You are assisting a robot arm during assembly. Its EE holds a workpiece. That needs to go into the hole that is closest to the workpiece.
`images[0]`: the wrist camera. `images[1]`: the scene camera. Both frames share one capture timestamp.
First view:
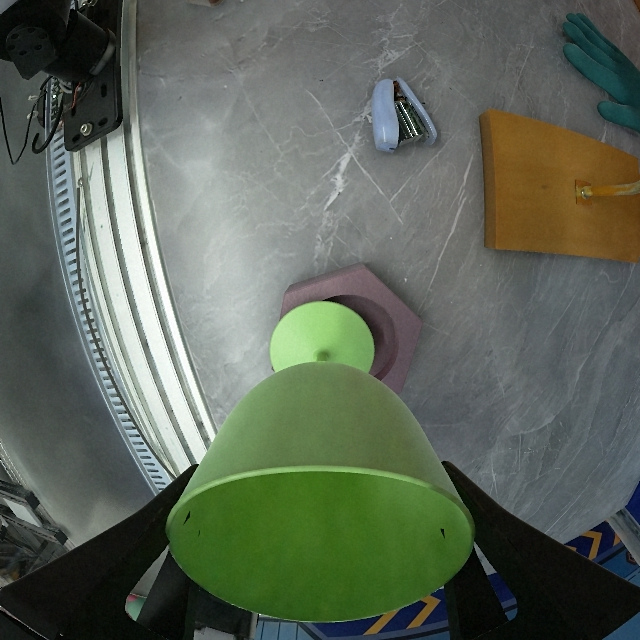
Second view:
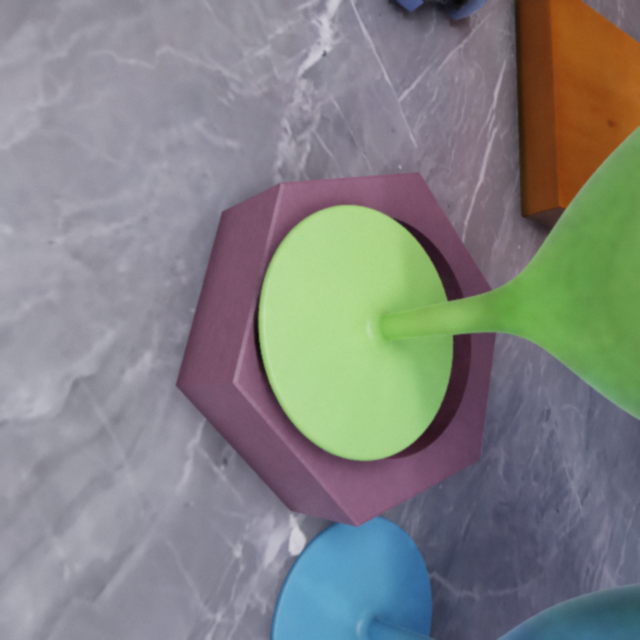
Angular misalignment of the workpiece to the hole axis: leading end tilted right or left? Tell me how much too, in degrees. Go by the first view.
left, 1 deg
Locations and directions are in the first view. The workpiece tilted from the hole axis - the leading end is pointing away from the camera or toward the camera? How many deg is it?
away, 1 deg
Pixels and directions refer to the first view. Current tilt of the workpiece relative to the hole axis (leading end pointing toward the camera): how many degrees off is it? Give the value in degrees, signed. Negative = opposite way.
-1
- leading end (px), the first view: (321, 352)
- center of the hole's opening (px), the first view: (346, 346)
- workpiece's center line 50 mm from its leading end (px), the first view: (321, 384)
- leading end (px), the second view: (365, 330)
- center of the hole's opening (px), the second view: (392, 335)
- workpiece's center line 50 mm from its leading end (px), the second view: (508, 309)
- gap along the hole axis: 7.5 mm
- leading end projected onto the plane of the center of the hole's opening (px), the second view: (348, 332)
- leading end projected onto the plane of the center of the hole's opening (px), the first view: (322, 348)
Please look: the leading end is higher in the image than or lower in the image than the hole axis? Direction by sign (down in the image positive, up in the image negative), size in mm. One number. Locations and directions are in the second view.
-2.4
